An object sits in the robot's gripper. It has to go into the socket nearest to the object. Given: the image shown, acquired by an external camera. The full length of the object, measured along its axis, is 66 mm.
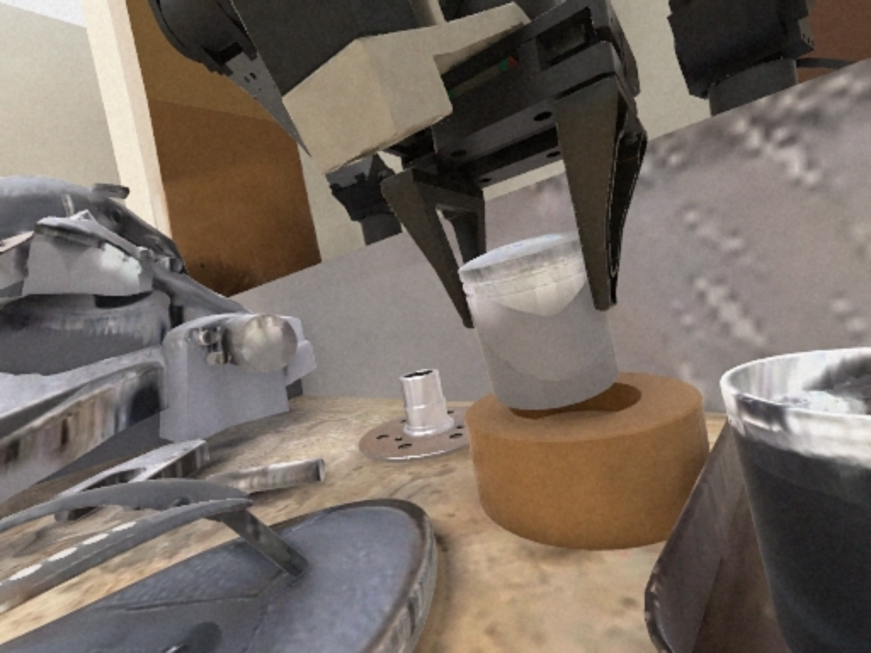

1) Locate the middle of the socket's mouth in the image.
(571, 398)
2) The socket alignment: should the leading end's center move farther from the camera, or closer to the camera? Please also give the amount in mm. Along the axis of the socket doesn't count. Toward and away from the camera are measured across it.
Unclear from this view: probably between 11.0 mm closer and 1.0 mm farther. A closer look or another angle would help.
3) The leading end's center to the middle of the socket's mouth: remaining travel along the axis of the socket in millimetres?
9.6 mm
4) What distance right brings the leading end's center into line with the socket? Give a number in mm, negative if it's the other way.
6.6
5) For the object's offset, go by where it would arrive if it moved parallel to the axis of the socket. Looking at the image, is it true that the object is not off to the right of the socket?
Yes
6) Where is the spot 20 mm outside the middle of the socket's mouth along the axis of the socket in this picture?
(565, 356)
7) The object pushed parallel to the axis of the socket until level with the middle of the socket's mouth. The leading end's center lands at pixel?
(557, 399)
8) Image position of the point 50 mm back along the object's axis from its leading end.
(528, 277)
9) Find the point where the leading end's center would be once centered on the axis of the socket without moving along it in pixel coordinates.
(568, 378)
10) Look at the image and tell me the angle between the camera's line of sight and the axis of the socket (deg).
74 degrees
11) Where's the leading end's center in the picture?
(553, 379)
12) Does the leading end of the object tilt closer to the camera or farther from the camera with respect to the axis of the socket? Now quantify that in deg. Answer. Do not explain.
farther, 10 degrees
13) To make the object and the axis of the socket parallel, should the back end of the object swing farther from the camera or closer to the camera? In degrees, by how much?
farther, 10 degrees
